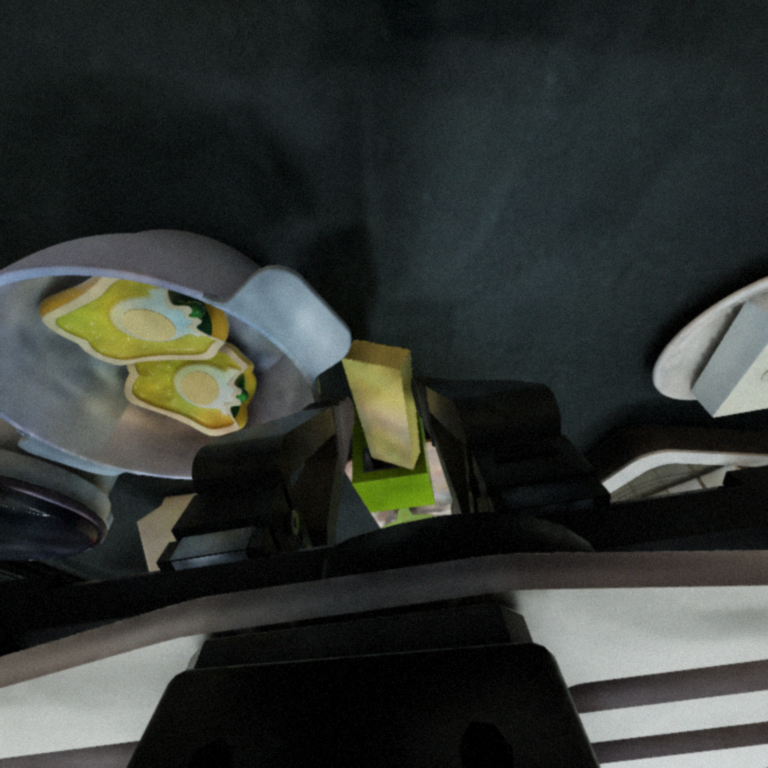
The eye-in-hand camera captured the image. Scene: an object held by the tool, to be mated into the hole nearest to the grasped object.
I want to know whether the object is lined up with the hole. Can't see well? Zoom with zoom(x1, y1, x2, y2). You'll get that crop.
zoom(300, 330, 480, 510)
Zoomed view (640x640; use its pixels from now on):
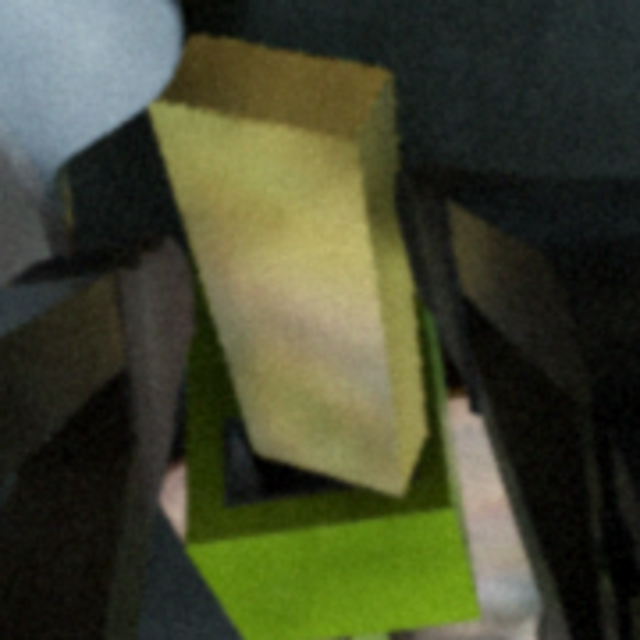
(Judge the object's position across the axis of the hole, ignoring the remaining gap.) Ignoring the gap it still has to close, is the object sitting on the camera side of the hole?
Yes
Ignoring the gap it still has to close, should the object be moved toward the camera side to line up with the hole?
No
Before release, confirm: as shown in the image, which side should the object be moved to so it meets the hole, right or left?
Left
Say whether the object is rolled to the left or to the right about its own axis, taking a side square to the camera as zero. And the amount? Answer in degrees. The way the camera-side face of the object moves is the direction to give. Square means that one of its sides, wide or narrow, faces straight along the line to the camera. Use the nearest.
Left, 31°
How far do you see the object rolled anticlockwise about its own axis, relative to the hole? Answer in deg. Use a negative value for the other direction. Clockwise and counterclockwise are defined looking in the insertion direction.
-25
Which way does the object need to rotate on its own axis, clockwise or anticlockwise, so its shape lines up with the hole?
Anticlockwise
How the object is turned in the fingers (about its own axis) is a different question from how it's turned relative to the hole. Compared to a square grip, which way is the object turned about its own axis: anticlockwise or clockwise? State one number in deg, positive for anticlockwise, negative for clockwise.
-28
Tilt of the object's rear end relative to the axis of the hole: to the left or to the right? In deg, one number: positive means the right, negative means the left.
+5
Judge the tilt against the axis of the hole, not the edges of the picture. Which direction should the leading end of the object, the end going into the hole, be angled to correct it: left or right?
right
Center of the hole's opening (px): (317, 448)
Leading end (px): (340, 445)
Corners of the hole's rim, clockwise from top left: (232, 422), (398, 396), (408, 476), (234, 501)
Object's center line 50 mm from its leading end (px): (299, 239)
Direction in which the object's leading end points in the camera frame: [0.13, 0.66, 0.74]
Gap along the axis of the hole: 3.4 mm
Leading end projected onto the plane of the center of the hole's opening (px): (344, 455)
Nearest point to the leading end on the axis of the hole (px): (313, 438)
